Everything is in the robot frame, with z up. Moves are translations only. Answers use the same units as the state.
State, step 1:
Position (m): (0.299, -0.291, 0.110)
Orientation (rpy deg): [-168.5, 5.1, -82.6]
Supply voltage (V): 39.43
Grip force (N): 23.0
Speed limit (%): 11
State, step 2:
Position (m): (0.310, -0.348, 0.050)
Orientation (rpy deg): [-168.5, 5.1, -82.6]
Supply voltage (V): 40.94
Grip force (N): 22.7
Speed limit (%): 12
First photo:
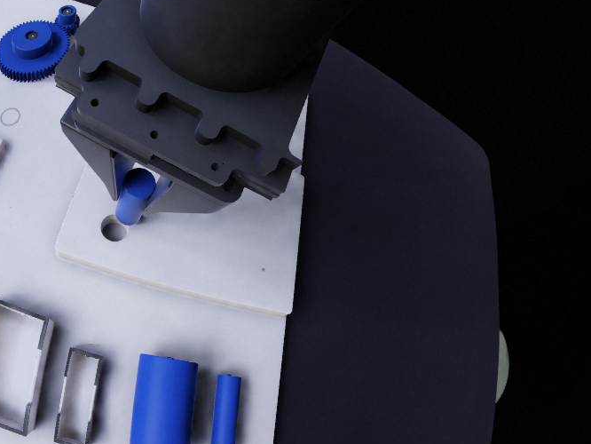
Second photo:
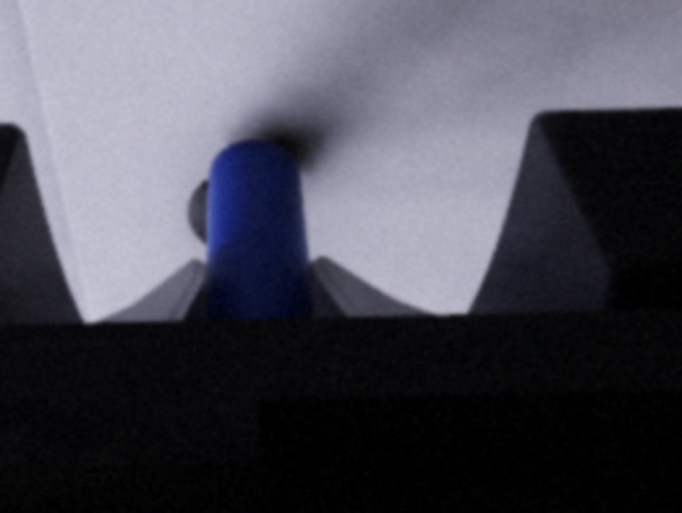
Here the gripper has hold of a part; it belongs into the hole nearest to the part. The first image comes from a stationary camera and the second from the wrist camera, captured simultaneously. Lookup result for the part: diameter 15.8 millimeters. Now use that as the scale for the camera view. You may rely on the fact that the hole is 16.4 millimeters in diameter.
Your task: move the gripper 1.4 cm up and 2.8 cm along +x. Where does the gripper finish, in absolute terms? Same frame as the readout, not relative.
(0.338, -0.348, 0.064)
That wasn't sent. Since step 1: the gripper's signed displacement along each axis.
(0.011, -0.057, -0.060)
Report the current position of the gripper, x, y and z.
(0.310, -0.348, 0.050)
